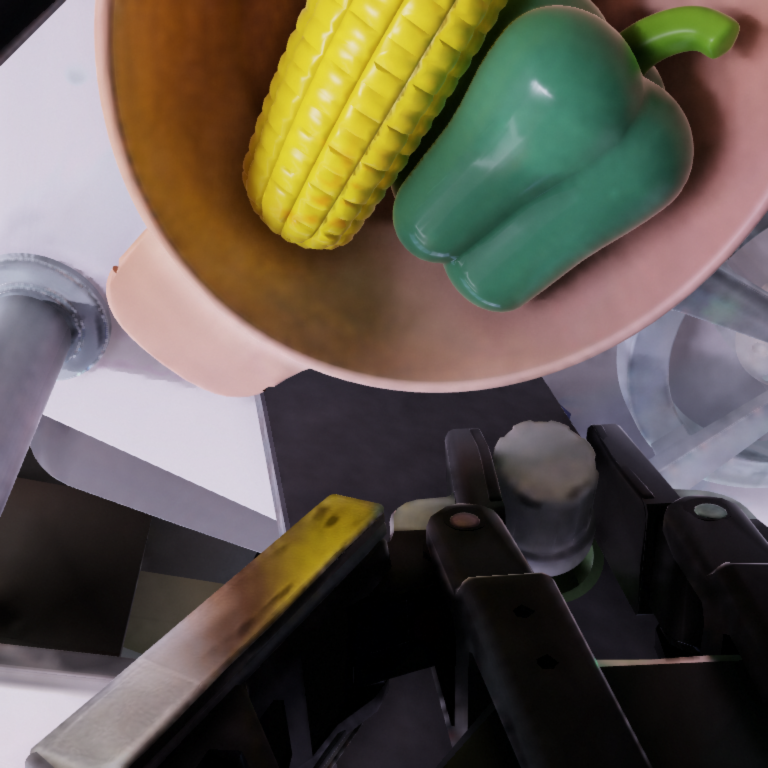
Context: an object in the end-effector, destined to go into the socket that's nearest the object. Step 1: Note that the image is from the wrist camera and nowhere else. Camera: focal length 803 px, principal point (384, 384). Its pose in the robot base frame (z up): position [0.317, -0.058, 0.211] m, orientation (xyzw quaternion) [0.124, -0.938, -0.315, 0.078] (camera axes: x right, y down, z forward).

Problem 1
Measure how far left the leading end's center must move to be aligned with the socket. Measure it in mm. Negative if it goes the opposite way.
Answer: 0

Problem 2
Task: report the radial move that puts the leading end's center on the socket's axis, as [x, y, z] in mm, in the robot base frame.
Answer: [0.1, 0.0, 0.0]

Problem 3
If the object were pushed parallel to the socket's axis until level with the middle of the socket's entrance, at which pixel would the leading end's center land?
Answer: (529, 542)

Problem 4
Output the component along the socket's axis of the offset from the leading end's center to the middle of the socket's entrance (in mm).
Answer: 6 mm

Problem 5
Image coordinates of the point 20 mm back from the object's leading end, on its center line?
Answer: (543, 473)

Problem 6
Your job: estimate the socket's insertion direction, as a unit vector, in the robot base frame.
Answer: [-0.25, 0.97, 0.00]

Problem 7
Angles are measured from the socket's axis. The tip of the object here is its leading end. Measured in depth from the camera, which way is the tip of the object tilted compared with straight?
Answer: Away from the camera

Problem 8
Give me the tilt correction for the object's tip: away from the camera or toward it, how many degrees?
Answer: Toward the camera, 16°

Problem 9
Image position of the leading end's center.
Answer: (533, 522)

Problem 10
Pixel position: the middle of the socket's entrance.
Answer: (528, 542)

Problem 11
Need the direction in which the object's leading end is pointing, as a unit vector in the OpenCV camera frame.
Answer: [0.05, 0.61, 0.79]

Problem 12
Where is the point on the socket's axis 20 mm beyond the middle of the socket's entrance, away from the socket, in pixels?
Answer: (543, 476)

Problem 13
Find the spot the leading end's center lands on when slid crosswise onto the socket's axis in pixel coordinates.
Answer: (533, 522)

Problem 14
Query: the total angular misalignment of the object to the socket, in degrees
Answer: 16 degrees
